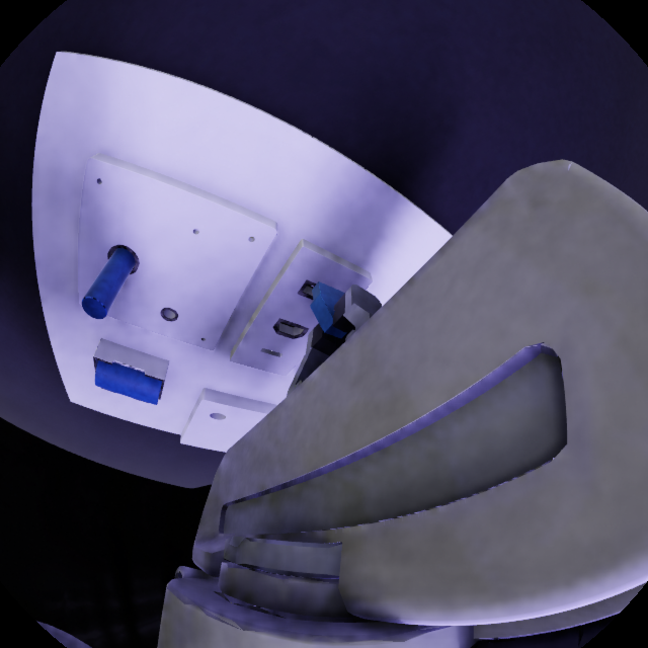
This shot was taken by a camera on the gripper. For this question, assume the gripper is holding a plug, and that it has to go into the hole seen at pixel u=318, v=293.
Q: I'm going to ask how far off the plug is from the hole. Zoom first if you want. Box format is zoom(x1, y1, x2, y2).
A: zoom(240, 170, 410, 340)
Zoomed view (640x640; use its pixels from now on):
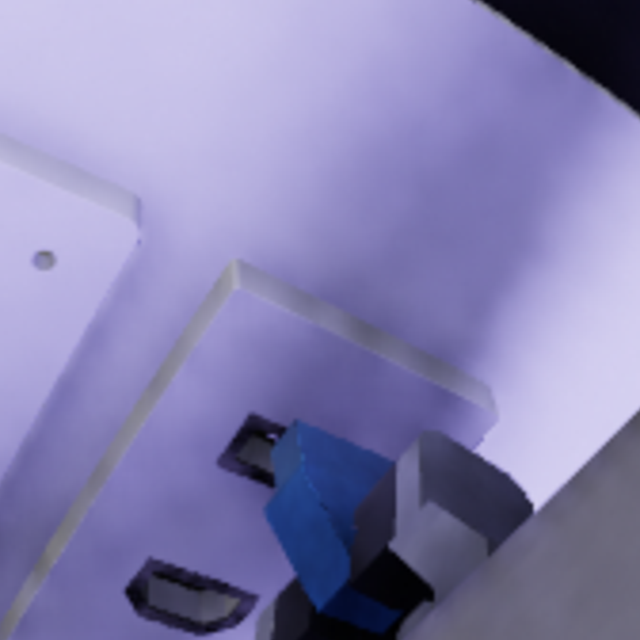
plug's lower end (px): (339,458)
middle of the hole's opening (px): (296,465)
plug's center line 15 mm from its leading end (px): (355,534)
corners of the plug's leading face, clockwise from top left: (295,418), (405,466), (380,495), (270,450)
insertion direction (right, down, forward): [-0.11, -0.73, 0.67]
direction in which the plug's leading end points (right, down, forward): [-0.12, -0.73, 0.67]
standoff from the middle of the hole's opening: 0.0186 m
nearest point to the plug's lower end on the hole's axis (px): (308,546)
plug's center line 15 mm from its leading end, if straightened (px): (353,533)
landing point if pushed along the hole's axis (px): (324,379)

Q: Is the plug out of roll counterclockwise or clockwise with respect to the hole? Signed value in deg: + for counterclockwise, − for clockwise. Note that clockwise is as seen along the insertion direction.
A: 0

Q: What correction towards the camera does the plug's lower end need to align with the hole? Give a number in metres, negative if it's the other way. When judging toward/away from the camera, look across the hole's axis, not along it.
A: -0.0164

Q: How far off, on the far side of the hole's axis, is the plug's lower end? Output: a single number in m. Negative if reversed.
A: -0.0164
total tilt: 1 deg
